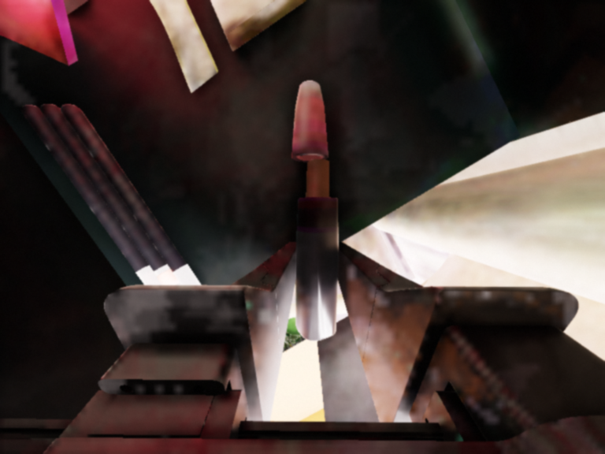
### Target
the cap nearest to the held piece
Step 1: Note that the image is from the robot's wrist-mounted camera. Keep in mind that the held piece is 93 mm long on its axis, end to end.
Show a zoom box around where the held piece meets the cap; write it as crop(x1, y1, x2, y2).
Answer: crop(270, 140, 370, 240)
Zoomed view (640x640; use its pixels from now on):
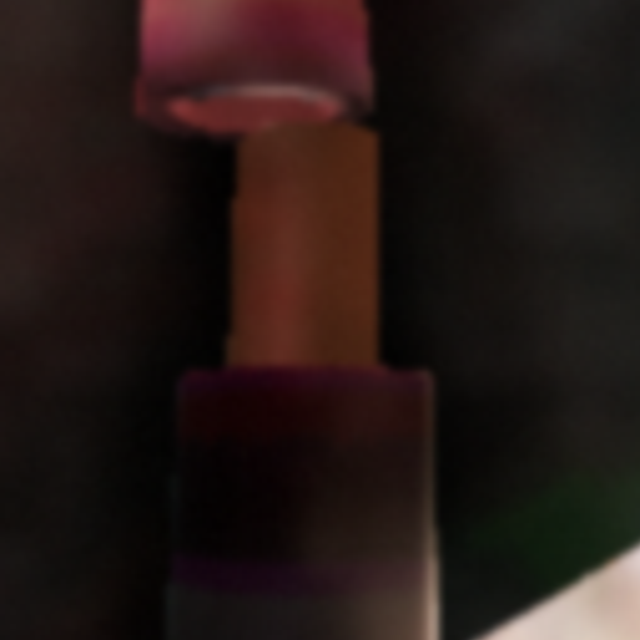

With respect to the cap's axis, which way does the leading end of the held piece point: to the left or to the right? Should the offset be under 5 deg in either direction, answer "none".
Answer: none

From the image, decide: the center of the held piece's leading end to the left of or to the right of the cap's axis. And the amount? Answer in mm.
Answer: 4.3 mm right

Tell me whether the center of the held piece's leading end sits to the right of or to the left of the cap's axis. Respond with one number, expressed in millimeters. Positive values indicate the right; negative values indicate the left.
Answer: 4.3

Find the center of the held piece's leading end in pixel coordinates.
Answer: (306,136)

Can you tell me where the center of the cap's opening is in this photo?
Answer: (254,114)

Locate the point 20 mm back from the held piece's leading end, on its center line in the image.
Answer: (304,384)

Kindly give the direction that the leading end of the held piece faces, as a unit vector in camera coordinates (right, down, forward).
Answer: [0.01, -1.00, -0.08]

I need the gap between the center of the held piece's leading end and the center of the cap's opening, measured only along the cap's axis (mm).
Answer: 1.8

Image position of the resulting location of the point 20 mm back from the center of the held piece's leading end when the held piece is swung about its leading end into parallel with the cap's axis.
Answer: (304,384)

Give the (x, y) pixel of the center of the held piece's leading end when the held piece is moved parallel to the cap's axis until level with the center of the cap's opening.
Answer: (307,114)
